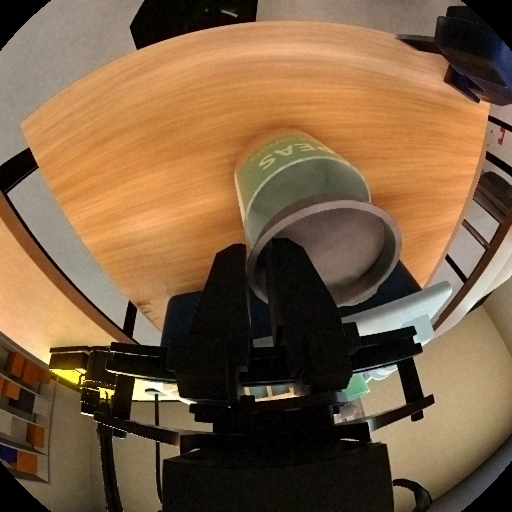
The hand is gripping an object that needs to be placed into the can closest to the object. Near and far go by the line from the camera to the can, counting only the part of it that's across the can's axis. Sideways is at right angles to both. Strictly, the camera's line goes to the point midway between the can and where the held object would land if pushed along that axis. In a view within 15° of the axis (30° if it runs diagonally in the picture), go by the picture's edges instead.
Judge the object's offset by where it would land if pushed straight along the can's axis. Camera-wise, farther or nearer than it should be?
Farther
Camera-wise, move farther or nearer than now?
Nearer
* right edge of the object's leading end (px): (384, 224)
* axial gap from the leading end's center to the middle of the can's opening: 14 mm
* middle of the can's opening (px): (312, 221)
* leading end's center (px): (322, 252)
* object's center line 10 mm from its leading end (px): (328, 269)
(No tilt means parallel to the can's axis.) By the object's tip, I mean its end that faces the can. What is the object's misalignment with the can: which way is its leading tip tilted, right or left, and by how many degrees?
Right, 7.1 degrees
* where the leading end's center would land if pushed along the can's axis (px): (312, 232)
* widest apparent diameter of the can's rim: 129 px
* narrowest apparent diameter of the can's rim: 101 px
